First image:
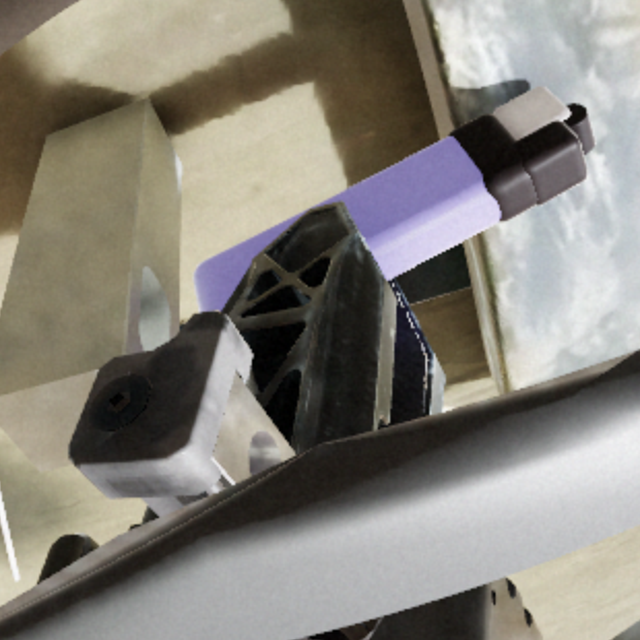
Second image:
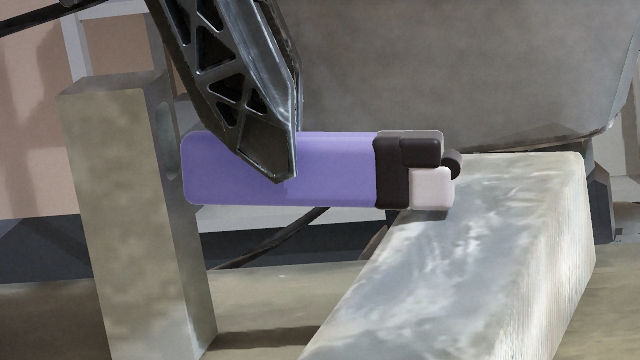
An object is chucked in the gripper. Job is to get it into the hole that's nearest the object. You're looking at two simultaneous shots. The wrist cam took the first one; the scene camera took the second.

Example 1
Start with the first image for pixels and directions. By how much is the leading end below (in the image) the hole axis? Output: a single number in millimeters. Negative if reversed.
+1.4
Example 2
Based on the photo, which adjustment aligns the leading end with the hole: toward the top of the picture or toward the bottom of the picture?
up
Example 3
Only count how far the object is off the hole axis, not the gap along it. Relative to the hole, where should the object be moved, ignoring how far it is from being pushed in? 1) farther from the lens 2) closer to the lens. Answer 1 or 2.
2
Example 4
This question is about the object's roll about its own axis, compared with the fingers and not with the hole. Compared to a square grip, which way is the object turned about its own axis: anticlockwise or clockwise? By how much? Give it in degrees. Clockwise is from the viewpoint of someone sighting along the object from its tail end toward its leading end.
anticlockwise, 2°
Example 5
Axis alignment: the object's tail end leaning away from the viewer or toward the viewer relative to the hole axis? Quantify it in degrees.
away, 2°
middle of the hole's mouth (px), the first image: (155, 320)
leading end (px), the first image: (203, 313)
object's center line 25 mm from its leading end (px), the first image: (318, 257)
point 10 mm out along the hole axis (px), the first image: (205, 305)
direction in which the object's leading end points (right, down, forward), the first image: [-0.89, 0.46, 0.07]
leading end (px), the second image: (183, 167)
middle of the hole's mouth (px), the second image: (167, 140)
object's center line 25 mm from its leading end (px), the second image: (265, 168)
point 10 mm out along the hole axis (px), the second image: (198, 138)
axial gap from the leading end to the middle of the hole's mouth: 6.6 mm
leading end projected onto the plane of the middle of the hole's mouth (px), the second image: (163, 169)
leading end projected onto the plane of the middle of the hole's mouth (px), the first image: (172, 323)
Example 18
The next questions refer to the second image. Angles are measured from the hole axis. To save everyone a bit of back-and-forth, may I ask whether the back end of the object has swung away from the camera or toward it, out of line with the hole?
Away
